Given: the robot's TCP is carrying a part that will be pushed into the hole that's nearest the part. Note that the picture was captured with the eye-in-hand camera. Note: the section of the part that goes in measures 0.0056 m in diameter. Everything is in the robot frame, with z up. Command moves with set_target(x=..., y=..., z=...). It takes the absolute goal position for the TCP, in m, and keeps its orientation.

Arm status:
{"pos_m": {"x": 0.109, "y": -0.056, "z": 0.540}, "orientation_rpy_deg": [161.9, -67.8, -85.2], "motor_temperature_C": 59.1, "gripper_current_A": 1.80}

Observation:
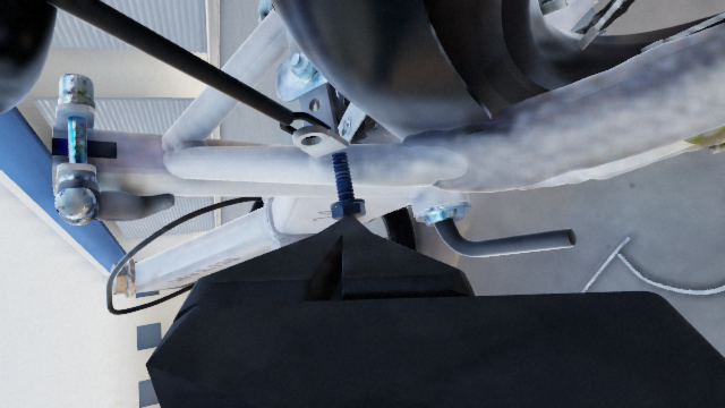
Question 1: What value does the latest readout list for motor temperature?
59.1 C

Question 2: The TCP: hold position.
set_target(x=0.109, y=-0.056, z=0.540)
